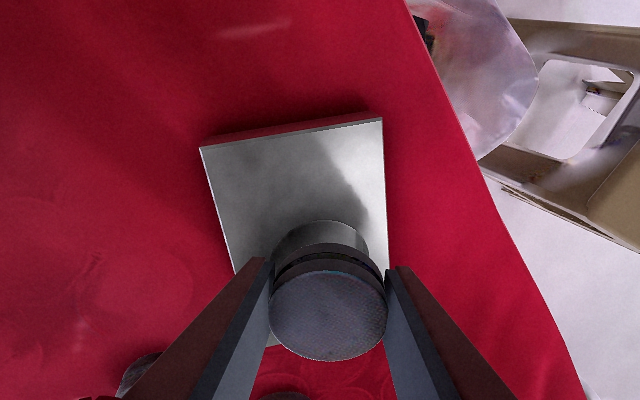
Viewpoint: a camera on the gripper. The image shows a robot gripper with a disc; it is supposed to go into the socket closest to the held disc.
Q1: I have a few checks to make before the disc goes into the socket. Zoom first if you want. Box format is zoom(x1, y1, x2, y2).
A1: zoom(220, 190, 410, 380)
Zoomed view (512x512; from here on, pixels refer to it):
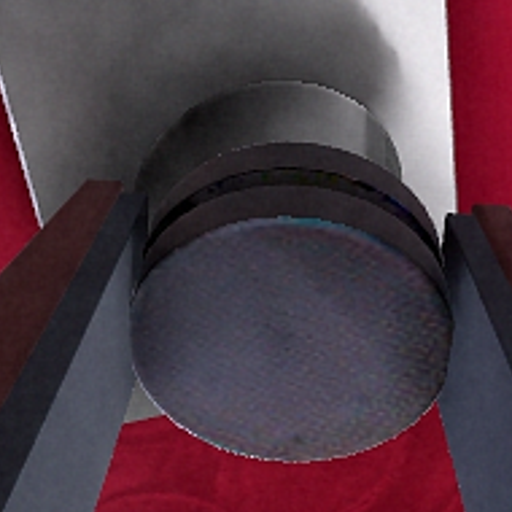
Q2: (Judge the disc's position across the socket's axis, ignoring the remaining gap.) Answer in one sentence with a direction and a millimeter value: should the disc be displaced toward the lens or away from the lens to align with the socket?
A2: It should be displaced 0.7 mm away from the lens.
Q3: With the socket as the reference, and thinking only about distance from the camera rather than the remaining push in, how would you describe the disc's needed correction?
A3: Further from the camera
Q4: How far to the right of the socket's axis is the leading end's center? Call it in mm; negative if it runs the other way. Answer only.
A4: 0.6
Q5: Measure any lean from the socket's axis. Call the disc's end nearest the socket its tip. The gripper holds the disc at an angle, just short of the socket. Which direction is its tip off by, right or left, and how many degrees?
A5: Right, 12 degrees
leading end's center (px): [292, 263]
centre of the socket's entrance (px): [269, 203]
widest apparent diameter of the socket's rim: 275 px
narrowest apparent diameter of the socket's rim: 226 px
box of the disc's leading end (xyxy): [145, 139, 441, 370]
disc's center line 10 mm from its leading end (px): [290, 328]
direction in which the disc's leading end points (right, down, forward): [0.05, -0.44, 0.89]
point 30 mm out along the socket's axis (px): [320, 382]
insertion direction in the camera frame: [-0.16, -0.40, 0.90]
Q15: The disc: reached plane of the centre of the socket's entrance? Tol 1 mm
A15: no
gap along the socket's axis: 13.0 mm
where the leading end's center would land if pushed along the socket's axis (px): [273, 197]
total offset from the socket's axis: 0.9 mm
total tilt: 12°
